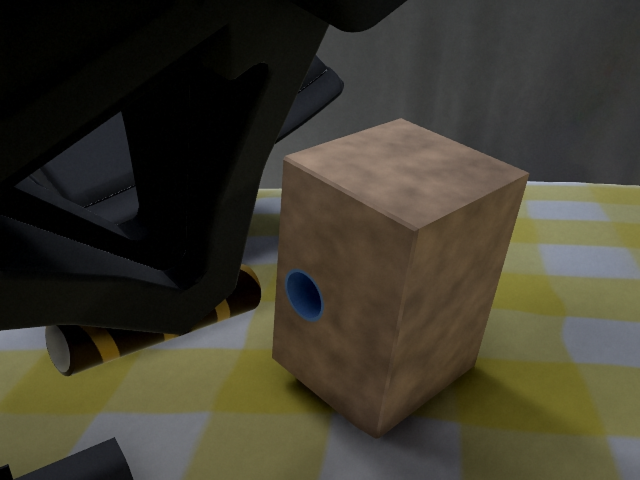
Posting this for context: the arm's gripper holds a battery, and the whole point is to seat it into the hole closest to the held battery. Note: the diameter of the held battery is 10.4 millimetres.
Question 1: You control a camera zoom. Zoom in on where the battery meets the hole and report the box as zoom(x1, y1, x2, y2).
zoom(210, 140, 390, 320)
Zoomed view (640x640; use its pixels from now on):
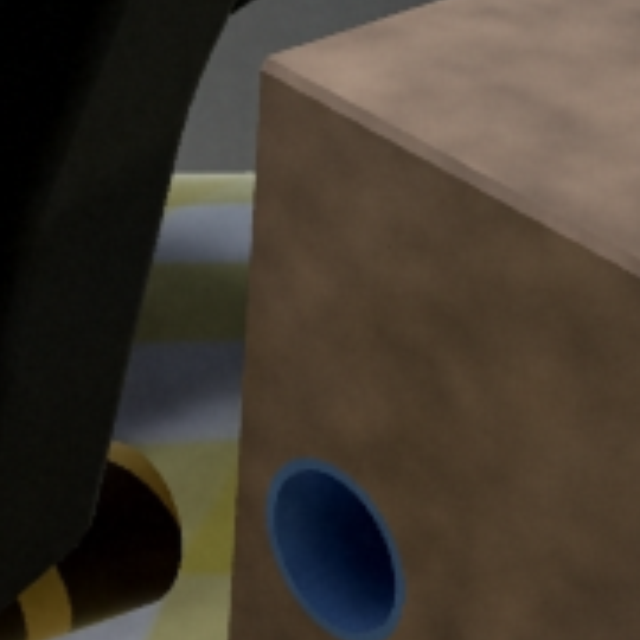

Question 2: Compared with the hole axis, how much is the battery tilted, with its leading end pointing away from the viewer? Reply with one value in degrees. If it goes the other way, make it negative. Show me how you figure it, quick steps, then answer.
Leading end at (144, 517)
10 mm back along its center line: (17, 558)
If it were straight, that would be at (12, 579)
The difference has a component of 11.2 px toward the viewer
At about 8.04 px/mm, that's 11.2 / 8.04 = 1.4 mm
Its rear end leans asin(1.4 / 10) = 8° that way, so its leading end points away from the viewer
Final answer: 8

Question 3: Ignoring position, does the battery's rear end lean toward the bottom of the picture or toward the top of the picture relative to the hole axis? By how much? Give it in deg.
5 degrees up

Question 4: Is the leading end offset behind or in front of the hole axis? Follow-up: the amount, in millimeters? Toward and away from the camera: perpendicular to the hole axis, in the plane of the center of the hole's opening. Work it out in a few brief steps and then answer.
Leading end at (144, 517), hole at (333, 552)
Gap along the axis ≈ 14.3 mm
Pushed straight in, it lands at (313, 437)
Its miss has a component of 32.8 px toward the viewer
Scale that way ≈ 8.73 px/mm
Offset = 32.8 / 8.73 = 3.8 mm
Final answer: 3.8 mm in front
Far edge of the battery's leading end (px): (99, 539)
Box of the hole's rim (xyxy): [274, 470, 395, 633]
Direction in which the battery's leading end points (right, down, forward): [0.67, -0.19, 0.72]
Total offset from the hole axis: 8.3 mm
